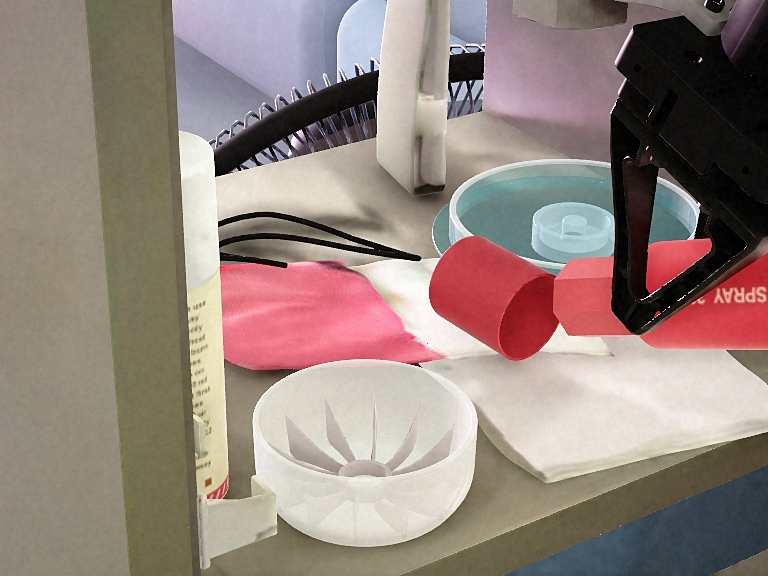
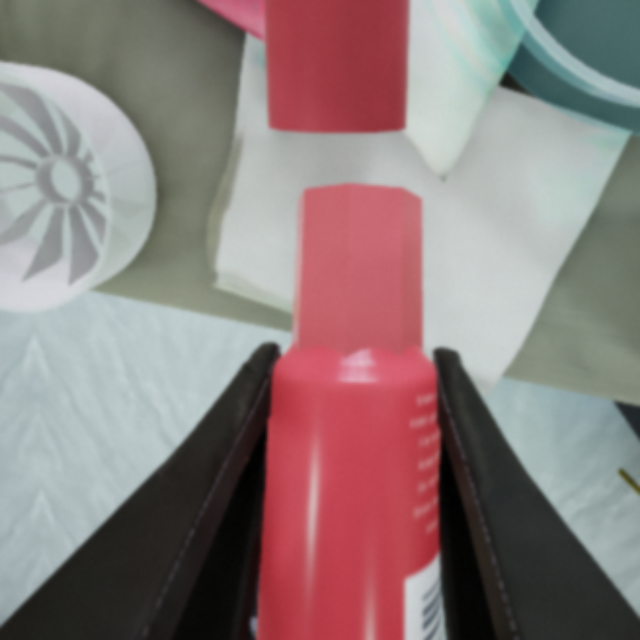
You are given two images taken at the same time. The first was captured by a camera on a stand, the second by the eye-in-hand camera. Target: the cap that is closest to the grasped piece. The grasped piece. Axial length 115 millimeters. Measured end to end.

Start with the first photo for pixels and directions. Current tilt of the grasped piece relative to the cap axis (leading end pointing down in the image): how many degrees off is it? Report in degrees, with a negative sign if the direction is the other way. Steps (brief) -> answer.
Leading end at (580,298)
50 mm back along its center line: (693,294)
If it were straight, that would be at (692,360)
The difference has a component of 57.3 px up in the image
At about 3.09 px/mm, that's 57.3 / 3.09 = 18.5 mm
Its back end leans asin(18.5 / 50) = 22° that way, so its leading end points down in the image
Final answer: 22

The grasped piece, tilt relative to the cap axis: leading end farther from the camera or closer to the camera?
farther

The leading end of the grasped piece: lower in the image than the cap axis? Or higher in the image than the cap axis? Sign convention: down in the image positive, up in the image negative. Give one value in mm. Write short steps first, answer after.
Leading end at (580,298), cap at (531,317)
Gap along the axis ≈ 15.0 mm
Pushed straight in, it lands at (549,281)
Its miss has a component of 40.2 px up in the image
Scale that way ≈ 2.84 px/mm
Offset = 40.2 / 2.84 = 14.2 mm
Final answer: -14.2

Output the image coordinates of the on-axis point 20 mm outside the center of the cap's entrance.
(573,341)

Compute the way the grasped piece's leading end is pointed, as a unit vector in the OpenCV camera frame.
[-0.64, 0.03, 0.77]

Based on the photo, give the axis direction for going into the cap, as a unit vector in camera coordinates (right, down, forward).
[-0.65, -0.40, 0.64]

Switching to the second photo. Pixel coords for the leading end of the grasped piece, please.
(359,198)

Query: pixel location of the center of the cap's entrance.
(337,127)

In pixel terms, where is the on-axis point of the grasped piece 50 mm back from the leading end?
(354,432)

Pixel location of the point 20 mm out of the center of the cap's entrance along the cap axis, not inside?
(338,205)

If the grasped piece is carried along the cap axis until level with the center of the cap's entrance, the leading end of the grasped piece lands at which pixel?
(359,131)
